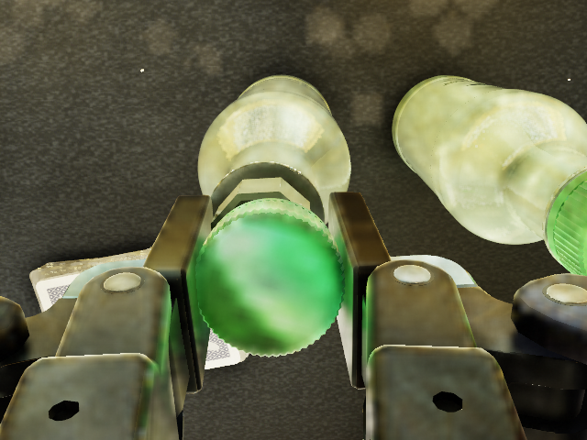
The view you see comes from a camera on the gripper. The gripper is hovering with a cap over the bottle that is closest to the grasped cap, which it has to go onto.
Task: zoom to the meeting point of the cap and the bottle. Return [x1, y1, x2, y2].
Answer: [160, 180, 380, 400]
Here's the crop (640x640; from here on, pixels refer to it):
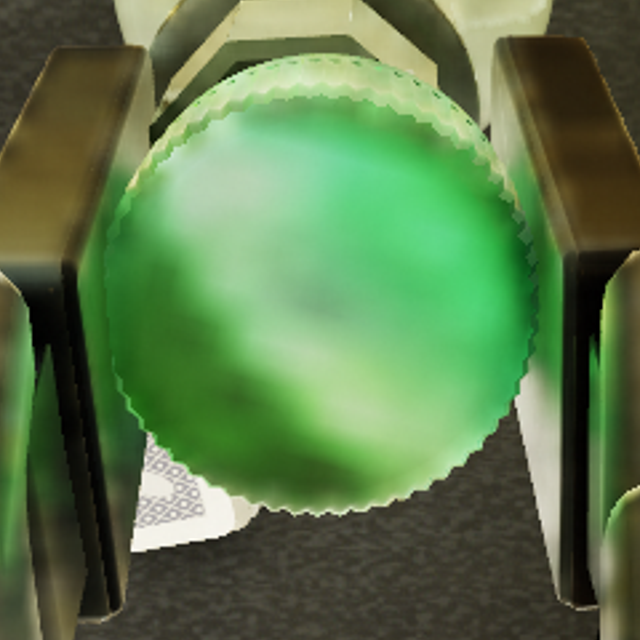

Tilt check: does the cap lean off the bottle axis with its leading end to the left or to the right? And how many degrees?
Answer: 0 degrees

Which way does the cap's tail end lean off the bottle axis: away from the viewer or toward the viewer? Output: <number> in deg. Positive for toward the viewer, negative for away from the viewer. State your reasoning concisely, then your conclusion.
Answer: If it were straight, the cap would be seen about 22° from end-on
It's seen about 13° from end-on
Its tail end leans 22 - 13 = 9° toward the viewer, so its leading end points away from the viewer
Final answer: +9

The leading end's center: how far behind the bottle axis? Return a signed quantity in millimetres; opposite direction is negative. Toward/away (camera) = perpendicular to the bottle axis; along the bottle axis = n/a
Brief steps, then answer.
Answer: Leading end at [324, 247], bottle at [298, 177]
Gap along the axis ≈ 3.5 mm
Pushed straight on, it lands at [326, 229]
Its miss has a component of 46.8 px away from the viewer
Scale that way ≈ 13.71 px/mm
Offset = 46.8 / 13.71 = 3.4 mm
Final answer: +3.4
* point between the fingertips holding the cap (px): [324, 157]
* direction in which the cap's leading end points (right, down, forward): [-0.02, -0.15, 0.99]
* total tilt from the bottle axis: 9 degrees
